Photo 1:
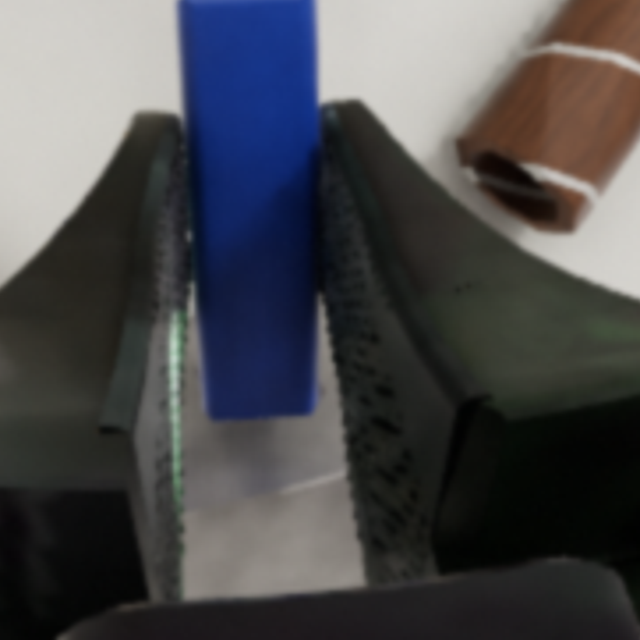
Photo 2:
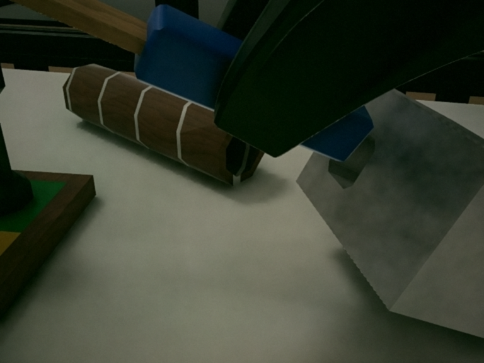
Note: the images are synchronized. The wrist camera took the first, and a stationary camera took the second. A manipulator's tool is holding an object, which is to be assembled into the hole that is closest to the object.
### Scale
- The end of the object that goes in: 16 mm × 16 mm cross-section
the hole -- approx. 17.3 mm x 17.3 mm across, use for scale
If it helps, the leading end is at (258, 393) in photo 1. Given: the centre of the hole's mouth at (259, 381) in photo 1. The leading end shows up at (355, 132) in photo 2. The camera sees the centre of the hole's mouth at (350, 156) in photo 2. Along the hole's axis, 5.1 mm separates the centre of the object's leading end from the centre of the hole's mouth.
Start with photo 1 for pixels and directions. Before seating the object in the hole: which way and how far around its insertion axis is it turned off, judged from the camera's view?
clockwise 16°
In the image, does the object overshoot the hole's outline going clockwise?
Yes.
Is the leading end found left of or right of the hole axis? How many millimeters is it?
0 mm
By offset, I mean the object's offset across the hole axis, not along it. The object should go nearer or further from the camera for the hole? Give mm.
Further, 8 mm.
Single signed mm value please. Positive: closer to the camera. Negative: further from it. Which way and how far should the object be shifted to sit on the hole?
-8
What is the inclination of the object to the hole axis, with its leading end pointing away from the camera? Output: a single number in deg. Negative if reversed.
-1
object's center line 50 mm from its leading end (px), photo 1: (247, 83)
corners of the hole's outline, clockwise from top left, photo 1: (189, 360), (291, 336), (333, 402), (222, 431)
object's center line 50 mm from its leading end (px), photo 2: (200, 64)
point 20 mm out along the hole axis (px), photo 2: (297, 132)
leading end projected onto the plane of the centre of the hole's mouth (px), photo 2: (368, 138)
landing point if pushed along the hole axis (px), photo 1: (259, 417)
